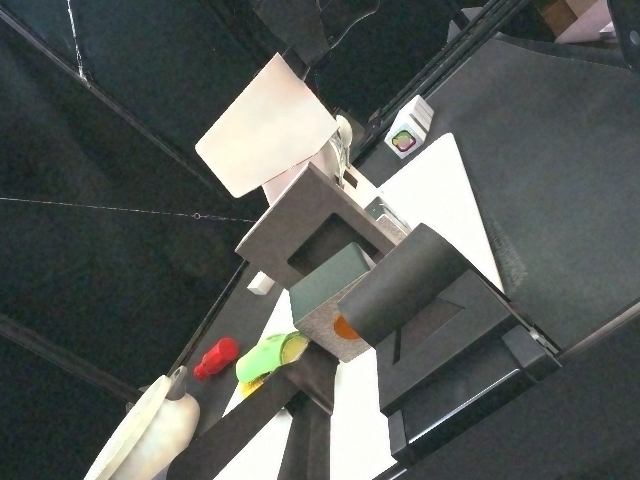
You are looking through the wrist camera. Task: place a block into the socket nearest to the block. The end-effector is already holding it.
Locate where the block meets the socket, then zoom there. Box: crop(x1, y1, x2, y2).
crop(260, 180, 440, 360)
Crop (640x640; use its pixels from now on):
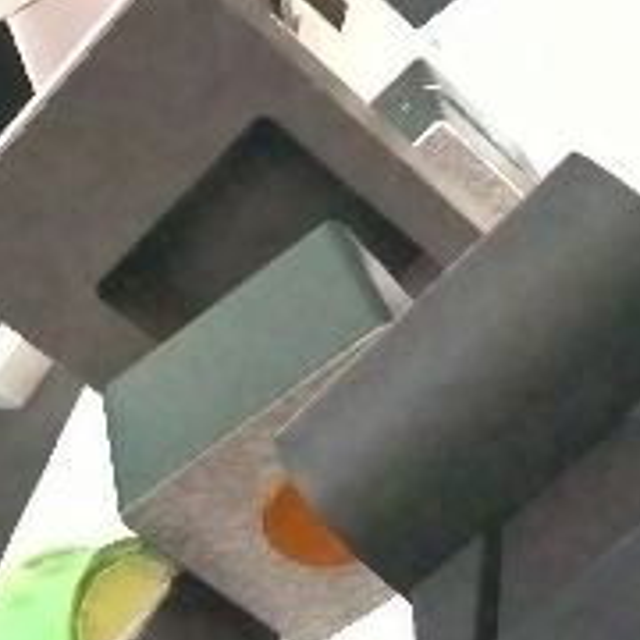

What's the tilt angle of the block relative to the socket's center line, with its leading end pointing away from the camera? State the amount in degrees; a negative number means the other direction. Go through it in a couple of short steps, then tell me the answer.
Leading end at (295, 380)
10 mm back along its center line: (316, 434)
If it were straight, that would be at (300, 424)
The difference has a component of 12.8 px away from the camera
At about 7.07 px/mm, that's 12.8 / 7.07 = 1.8 mm
Its back end leans asin(1.8 / 10) = 10° that way, so its leading end points toward the camera
Answer: -10

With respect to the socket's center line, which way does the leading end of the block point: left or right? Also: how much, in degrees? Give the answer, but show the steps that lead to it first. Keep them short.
Leading end at (295, 380)
10 mm back along its center line: (316, 434)
If it were straight, that would be at (300, 424)
The difference has a component of 16.0 px right
At about 8.39 px/mm, that's 16.0 / 8.39 = 1.9 mm
Its back end leans asin(1.9 / 10) = 11° that way, so its leading end points left
Answer: left, 11 deg

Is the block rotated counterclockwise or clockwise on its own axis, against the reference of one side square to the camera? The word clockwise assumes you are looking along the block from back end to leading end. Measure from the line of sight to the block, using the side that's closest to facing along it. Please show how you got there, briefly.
Across its leading end, its midline runs from (185, 459) to (411, 296)
Square to the camera, that would run from (162, 431) to (429, 329)
So it's rolled about 20° counterclockwise
Answer: counterclockwise

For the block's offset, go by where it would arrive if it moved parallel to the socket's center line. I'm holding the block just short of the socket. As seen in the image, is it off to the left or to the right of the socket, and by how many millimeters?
To the right, 2.4 mm

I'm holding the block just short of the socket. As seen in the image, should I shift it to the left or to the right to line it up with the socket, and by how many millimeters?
To the left, 2.4 mm

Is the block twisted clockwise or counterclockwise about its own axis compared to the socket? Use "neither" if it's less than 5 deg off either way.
clockwise

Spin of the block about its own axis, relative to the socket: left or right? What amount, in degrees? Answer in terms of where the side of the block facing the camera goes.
right, 9 deg

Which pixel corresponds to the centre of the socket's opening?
(270, 283)

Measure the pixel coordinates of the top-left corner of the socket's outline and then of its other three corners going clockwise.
(262, 110), (452, 275), (276, 435), (90, 291)

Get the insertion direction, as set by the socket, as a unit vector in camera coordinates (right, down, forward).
[0.02, -0.39, 0.92]

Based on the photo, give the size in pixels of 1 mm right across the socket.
6.7

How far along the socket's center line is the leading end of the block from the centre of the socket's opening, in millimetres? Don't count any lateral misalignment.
25.9 mm

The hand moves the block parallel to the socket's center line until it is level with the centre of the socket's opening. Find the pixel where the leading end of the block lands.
(286, 289)
